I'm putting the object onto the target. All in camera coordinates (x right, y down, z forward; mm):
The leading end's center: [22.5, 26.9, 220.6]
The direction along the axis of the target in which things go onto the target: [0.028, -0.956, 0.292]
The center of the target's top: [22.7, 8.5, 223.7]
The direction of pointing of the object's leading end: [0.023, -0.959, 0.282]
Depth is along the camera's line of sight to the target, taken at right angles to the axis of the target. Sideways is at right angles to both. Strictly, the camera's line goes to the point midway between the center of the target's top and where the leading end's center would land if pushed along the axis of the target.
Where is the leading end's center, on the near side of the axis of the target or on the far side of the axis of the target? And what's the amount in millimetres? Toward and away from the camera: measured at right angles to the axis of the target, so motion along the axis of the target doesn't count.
2.4 mm to the far side
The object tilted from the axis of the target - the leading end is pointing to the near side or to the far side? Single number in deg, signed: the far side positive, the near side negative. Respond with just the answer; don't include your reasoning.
-1
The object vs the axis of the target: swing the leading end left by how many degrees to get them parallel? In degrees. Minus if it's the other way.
0
